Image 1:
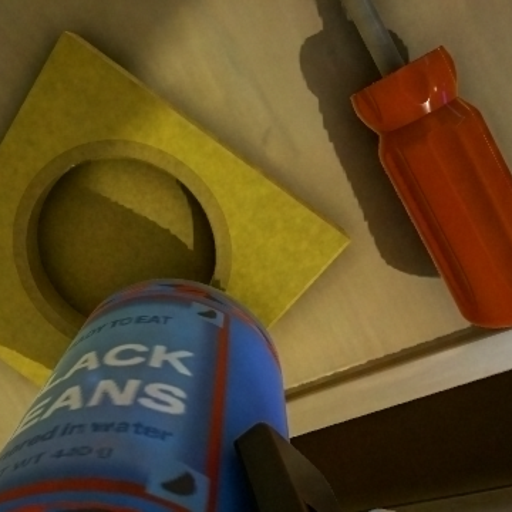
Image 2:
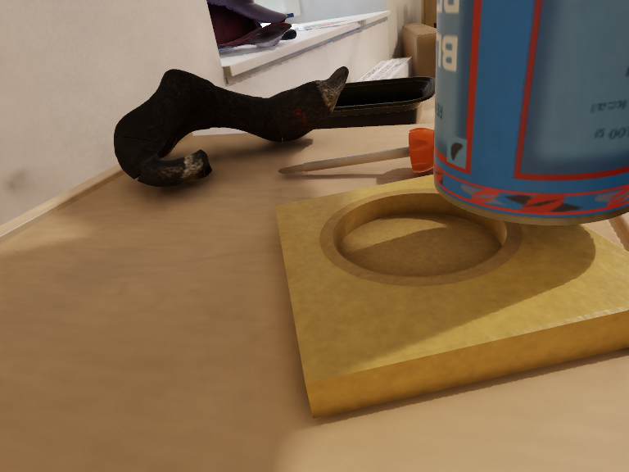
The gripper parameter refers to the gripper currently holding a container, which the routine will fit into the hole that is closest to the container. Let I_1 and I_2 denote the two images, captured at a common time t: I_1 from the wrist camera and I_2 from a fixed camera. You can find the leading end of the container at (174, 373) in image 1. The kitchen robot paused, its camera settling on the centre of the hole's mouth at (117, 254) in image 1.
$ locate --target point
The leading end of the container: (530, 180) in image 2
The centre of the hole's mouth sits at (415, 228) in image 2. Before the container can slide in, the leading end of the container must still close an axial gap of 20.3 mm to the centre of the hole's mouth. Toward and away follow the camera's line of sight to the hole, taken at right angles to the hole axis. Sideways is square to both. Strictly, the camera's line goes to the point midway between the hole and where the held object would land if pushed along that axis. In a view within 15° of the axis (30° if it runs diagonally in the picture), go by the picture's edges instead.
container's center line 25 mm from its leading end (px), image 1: (164, 416)
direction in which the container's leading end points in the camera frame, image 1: [0.21, -0.32, 0.92]
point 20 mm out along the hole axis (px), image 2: (413, 186)
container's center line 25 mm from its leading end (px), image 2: (539, 117)
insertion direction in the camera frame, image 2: [0.14, 0.86, 0.48]
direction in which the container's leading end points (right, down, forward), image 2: [0.13, 0.86, 0.50]
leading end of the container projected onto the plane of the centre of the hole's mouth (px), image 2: (525, 225)
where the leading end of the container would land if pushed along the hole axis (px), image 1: (181, 347)
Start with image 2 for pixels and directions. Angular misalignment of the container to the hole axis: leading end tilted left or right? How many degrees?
1.3° left
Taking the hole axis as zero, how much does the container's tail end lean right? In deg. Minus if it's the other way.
+1.3
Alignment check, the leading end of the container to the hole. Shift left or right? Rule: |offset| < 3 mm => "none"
left
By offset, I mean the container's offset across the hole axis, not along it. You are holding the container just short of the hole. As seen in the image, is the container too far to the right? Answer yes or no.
Yes
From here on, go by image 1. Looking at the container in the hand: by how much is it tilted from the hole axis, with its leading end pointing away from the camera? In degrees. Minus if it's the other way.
-1.2
